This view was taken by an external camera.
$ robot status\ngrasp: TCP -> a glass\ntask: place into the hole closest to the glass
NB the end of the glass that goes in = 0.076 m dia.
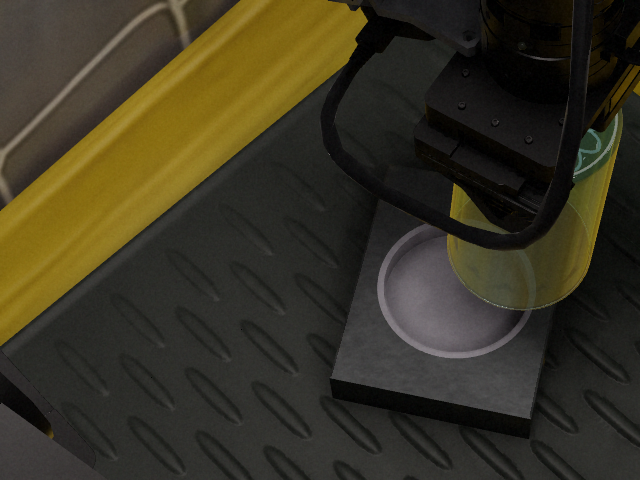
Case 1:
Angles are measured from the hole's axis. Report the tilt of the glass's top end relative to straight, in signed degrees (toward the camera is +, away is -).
+3°
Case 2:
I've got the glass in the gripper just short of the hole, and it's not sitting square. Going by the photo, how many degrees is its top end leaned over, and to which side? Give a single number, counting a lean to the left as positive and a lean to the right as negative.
-3°
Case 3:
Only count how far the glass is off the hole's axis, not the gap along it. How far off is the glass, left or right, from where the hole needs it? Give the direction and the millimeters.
32 mm right
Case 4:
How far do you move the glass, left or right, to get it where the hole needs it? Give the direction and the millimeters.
32 mm left
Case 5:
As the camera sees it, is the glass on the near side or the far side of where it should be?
the far side
